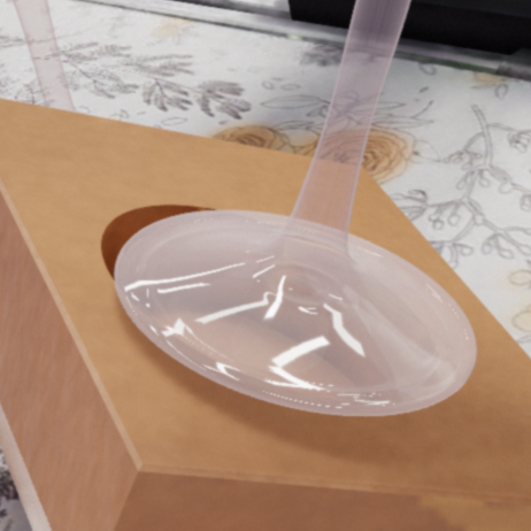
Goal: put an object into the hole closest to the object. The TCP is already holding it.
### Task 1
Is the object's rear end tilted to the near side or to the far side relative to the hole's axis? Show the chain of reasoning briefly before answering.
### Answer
If it were straight, the object would be seen about 66° from end-on
It's seen about 61° from end-on
Its rear end leans 66 - 61 = 5° to the near side, so its leading end points to the far side
=> near side

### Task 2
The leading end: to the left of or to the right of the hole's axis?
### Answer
right

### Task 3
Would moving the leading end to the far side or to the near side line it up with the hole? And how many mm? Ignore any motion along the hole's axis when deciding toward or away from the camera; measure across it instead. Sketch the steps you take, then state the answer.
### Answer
Leading end at (294, 310), hole at (271, 296)
Gap along the axis ≈ 8.0 mm
Pushed straight in, it lands at (279, 345)
Its miss has a component of 41.7 px to the near side
Scale that way ≈ 2.15 px/mm
Offset = 41.7 / 2.15 = 19.4 mm
=> 19.4 mm to the far side

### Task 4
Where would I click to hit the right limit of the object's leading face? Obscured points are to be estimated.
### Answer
(473, 367)

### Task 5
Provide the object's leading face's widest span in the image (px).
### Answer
372

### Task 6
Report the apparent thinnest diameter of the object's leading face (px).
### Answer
178

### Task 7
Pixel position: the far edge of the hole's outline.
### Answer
(299, 235)

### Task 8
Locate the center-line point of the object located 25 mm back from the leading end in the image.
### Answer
(328, 194)

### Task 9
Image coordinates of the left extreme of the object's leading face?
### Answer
(120, 254)

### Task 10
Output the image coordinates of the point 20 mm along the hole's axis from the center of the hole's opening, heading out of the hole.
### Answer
(308, 211)

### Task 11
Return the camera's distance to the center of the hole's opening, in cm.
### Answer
33.3 cm

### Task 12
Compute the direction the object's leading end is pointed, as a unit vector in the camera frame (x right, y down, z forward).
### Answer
[-0.21, 0.86, 0.47]

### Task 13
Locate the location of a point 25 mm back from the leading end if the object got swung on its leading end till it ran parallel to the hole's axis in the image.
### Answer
(344, 195)

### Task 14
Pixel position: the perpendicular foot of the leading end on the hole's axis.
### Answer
(285, 262)
